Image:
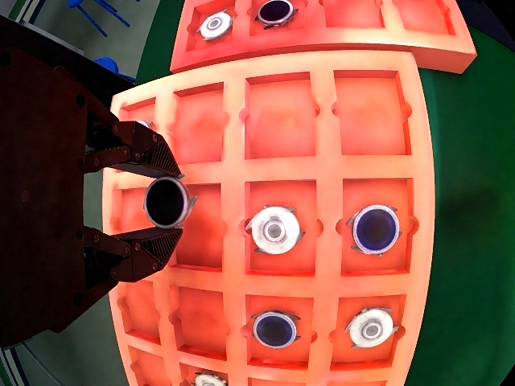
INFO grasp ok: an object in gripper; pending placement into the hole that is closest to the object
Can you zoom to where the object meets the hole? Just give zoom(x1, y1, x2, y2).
zoom(120, 90, 340, 310)
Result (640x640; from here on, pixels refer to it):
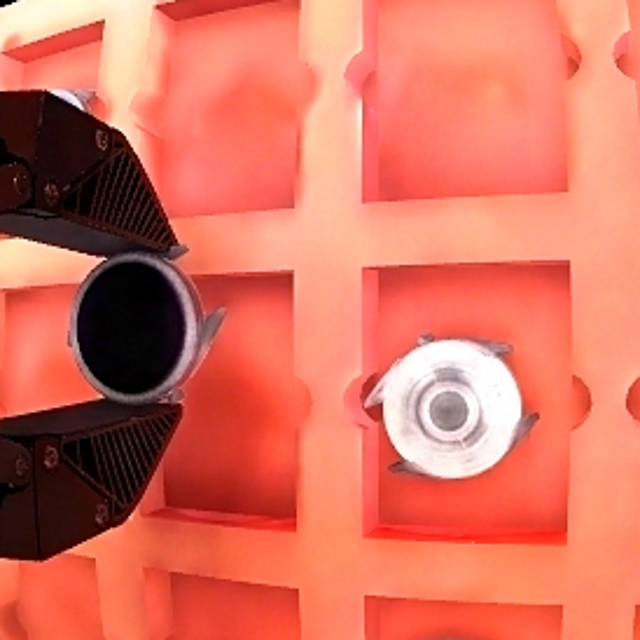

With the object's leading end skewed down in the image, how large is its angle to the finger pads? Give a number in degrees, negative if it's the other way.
0

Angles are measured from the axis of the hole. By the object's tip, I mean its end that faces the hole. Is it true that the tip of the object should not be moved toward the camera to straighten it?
No

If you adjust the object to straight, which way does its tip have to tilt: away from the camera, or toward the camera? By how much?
Toward the camera, 6 degrees

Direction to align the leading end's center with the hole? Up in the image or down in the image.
Down

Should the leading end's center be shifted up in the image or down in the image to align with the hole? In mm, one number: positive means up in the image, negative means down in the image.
-24

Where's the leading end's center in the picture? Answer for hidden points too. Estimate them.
(146, 328)

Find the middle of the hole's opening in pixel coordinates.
(209, 402)

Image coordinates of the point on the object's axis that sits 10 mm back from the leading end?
(128, 327)

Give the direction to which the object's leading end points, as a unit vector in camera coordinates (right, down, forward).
[0.16, 0.05, 0.99]

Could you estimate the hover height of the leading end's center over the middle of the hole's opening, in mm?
29

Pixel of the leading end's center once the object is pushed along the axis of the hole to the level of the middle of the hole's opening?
(199, 327)
